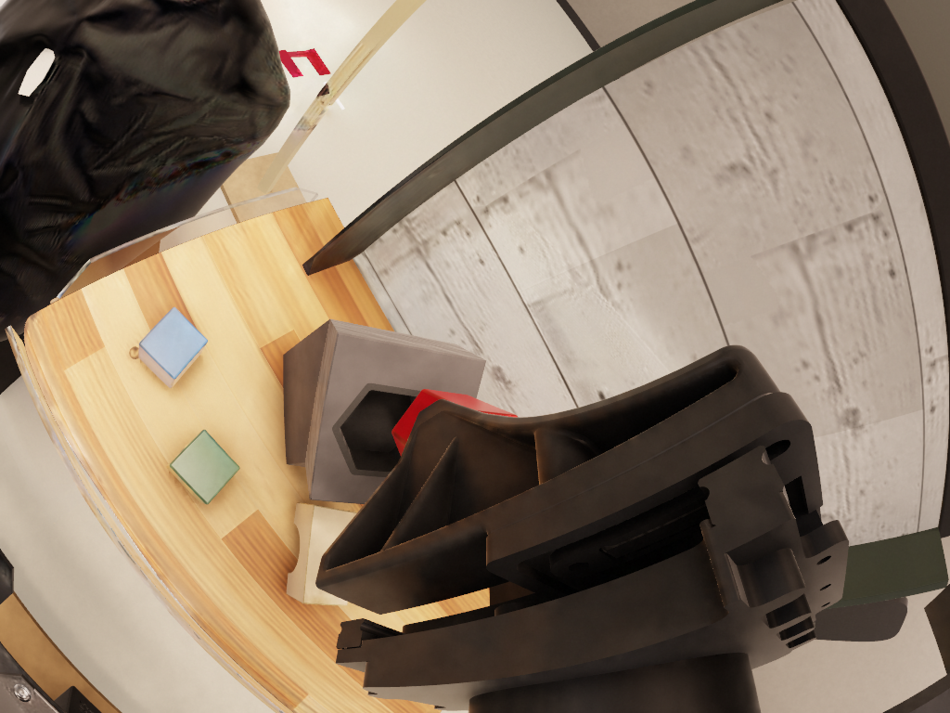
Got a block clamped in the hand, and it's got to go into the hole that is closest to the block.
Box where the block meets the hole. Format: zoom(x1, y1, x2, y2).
zoom(250, 280, 540, 570)
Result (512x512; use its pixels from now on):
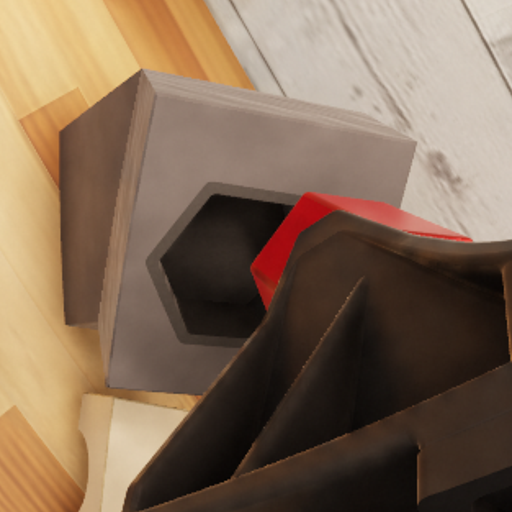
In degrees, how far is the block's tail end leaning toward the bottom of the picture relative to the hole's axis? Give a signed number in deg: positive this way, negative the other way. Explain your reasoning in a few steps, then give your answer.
Leading end at (331, 271)
10 mm back along its center line: (348, 282)
If it were straight, that would be at (345, 287)
The difference has a component of 4.0 px toward the top of the picture
At about 3.91 px/mm, that's 4.0 / 3.91 = 1.0 mm
Its tail end leans asin(1.0 / 10) = 6° that way, so its leading end points toward the bottom of the picture
Answer: -6
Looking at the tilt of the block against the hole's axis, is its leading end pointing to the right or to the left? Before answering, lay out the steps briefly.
Leading end at (331, 271)
10 mm back along its center line: (348, 282)
If it were straight, that would be at (345, 287)
The difference has a component of 3.4 px to the right
At about 4.13 px/mm, that's 3.4 / 4.13 = 0.8 mm
Its tail end leans asin(0.8 / 10) = 5° that way, so its leading end points to the left
Answer: left
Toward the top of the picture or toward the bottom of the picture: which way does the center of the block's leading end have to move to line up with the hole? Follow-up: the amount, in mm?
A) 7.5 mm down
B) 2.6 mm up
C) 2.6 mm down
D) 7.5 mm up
A
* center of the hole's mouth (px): (241, 270)
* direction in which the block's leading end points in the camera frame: [-0.47, -0.11, 0.87]
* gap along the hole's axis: 25.1 mm
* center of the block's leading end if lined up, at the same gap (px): (263, 310)
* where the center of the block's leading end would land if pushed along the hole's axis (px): (301, 236)
